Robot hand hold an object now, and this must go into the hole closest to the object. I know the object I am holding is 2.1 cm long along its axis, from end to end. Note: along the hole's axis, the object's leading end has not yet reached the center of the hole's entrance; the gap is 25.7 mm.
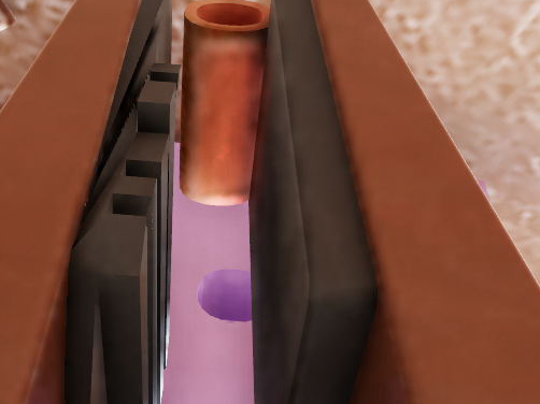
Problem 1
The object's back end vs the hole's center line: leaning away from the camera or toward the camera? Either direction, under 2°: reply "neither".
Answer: Away

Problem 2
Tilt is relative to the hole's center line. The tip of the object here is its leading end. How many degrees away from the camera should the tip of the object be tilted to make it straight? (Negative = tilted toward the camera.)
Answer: 5°

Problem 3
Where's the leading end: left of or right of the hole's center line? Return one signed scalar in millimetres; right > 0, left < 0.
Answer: -3.4

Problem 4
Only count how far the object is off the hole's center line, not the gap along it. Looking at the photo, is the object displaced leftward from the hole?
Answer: Yes

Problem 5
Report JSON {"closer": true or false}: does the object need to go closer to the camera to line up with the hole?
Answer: {"closer": false}

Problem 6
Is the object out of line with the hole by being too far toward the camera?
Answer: Yes

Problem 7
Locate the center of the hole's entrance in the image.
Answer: (234, 294)

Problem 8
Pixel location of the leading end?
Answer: (217, 184)

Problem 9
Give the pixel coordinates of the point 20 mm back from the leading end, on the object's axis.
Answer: (229, 20)

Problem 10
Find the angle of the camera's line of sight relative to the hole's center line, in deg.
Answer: 37°

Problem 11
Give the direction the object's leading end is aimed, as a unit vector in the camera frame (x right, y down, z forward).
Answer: [-0.03, 0.83, 0.55]

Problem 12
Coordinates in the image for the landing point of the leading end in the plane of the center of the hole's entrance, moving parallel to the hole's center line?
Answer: (206, 322)

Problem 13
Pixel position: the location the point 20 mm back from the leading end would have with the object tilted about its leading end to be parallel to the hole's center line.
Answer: (229, 28)
